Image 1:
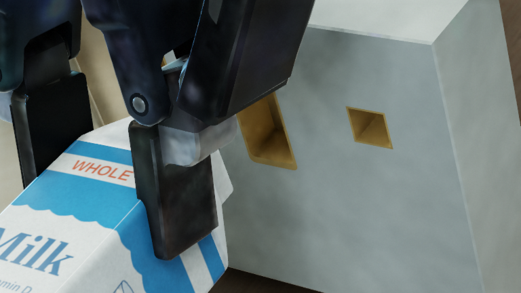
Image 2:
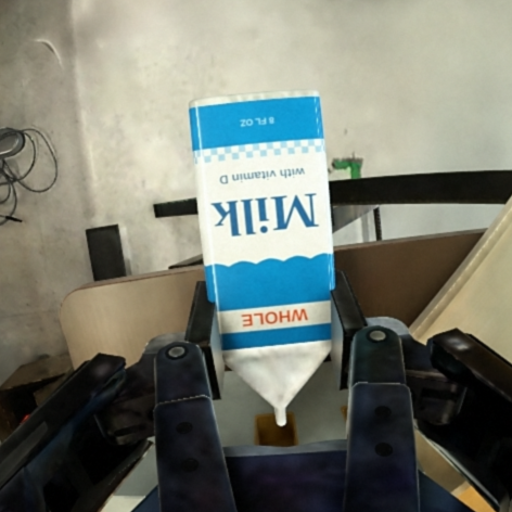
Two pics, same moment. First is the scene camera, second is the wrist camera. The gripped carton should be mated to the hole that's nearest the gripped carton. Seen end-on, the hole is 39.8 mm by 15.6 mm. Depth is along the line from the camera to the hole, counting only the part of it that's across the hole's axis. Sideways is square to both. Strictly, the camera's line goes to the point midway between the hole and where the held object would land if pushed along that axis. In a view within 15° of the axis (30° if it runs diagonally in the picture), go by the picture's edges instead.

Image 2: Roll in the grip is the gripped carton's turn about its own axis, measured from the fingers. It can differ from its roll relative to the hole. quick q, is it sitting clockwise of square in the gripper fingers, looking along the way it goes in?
no

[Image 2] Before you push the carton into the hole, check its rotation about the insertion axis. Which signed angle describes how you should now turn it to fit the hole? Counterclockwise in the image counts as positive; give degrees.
-2°

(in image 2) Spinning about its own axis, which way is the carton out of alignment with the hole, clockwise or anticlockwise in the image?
It's out anticlockwise.

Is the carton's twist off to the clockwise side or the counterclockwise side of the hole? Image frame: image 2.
counterclockwise

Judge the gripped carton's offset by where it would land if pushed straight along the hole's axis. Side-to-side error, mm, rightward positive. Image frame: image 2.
1.8 mm

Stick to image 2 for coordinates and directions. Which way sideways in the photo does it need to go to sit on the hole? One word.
left

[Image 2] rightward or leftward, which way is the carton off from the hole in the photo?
rightward

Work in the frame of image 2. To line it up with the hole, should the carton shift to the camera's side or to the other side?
the other side

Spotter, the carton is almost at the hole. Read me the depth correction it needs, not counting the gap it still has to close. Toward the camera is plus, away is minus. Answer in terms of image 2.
-2.1 mm

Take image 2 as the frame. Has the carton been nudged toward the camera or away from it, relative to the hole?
Toward it
